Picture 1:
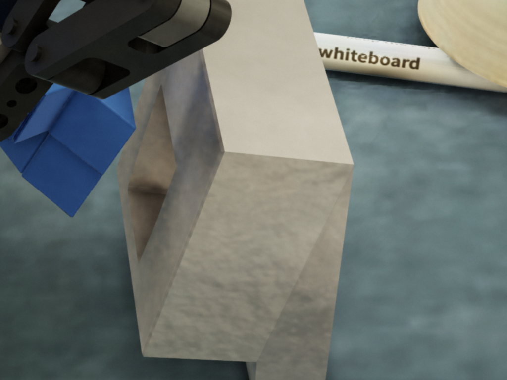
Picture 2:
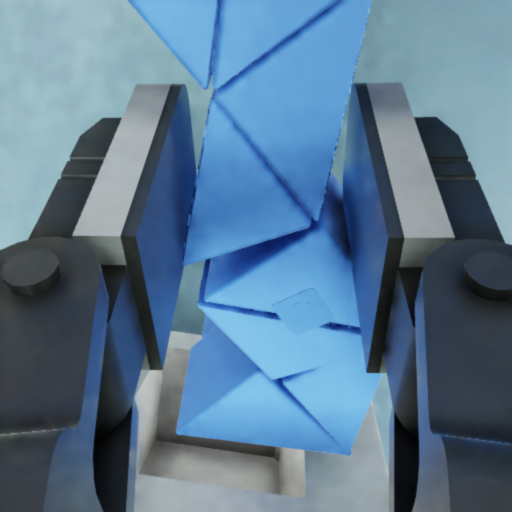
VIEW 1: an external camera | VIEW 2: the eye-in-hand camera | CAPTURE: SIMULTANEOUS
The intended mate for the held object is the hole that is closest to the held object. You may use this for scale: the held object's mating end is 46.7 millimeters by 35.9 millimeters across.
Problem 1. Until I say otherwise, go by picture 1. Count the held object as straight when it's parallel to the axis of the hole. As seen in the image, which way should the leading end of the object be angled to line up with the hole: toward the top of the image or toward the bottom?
top
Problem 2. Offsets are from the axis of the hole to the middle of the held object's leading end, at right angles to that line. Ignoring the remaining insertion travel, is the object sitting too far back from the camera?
Yes.
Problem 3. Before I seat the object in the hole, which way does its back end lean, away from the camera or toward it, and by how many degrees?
Toward the camera, by 11.7 degrees.
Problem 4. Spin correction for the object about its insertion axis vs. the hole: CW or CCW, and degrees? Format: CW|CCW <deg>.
CW 2.3
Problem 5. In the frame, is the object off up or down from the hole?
up
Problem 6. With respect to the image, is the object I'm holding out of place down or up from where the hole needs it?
up
